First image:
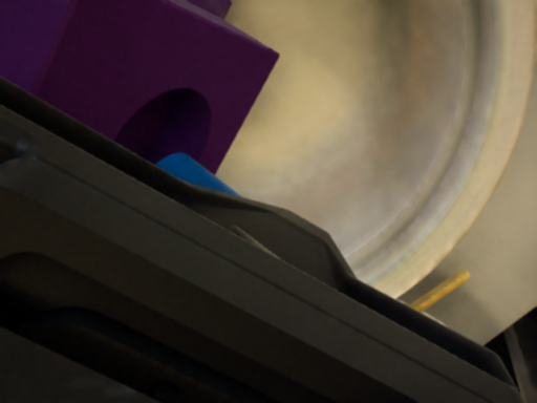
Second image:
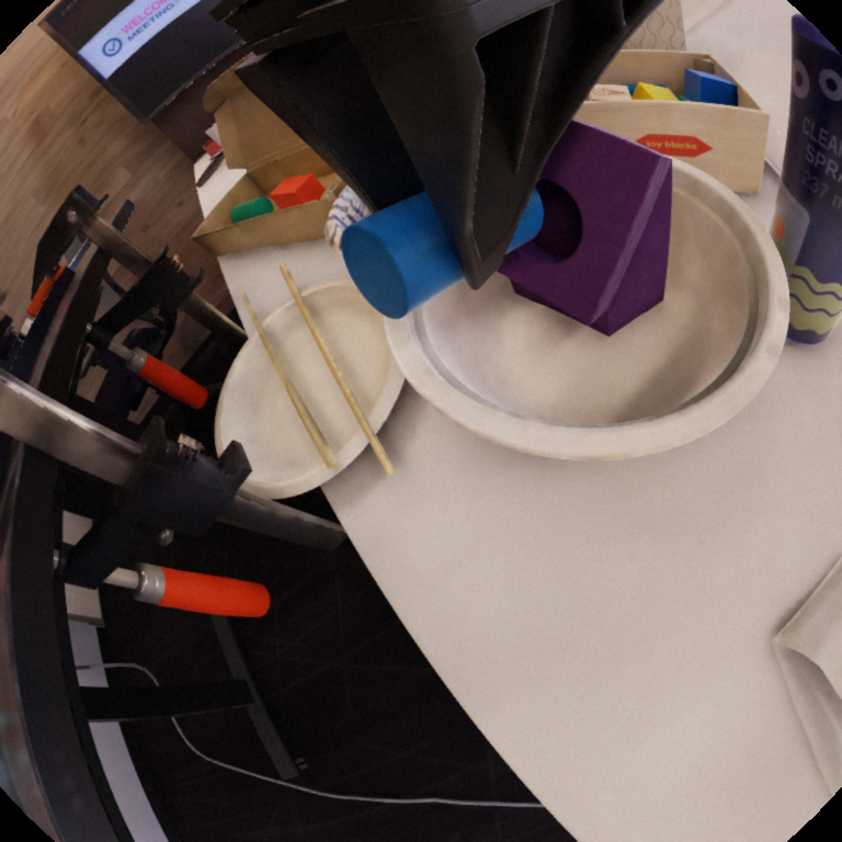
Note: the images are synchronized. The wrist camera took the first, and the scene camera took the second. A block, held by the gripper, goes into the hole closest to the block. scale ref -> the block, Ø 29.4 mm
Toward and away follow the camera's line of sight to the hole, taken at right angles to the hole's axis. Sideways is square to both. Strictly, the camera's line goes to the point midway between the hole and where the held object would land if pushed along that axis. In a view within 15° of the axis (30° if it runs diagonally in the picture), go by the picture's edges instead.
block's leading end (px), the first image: [144, 205]
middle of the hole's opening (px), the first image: [160, 152]
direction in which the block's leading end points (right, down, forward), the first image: [-0.79, -0.60, 0.17]
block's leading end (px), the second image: [509, 204]
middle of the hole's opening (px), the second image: [540, 222]
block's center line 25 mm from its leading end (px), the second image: [459, 227]
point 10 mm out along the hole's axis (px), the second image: [526, 226]
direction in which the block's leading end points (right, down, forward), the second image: [0.74, -0.60, 0.31]
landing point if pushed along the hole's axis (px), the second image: [516, 202]
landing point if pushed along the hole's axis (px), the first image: [129, 193]

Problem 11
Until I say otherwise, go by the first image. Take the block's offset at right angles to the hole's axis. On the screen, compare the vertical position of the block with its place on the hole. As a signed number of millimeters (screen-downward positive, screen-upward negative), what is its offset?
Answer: +11.3 mm

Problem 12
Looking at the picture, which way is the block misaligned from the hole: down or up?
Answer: Down

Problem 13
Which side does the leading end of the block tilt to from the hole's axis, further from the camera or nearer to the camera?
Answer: nearer

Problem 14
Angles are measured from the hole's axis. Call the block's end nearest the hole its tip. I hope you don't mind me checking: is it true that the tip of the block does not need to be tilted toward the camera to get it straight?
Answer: Yes

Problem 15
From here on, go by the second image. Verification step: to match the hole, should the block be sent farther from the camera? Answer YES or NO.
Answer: NO

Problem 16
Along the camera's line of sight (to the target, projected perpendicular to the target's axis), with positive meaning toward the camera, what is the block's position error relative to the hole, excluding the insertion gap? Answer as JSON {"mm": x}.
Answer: {"mm": -7.0}
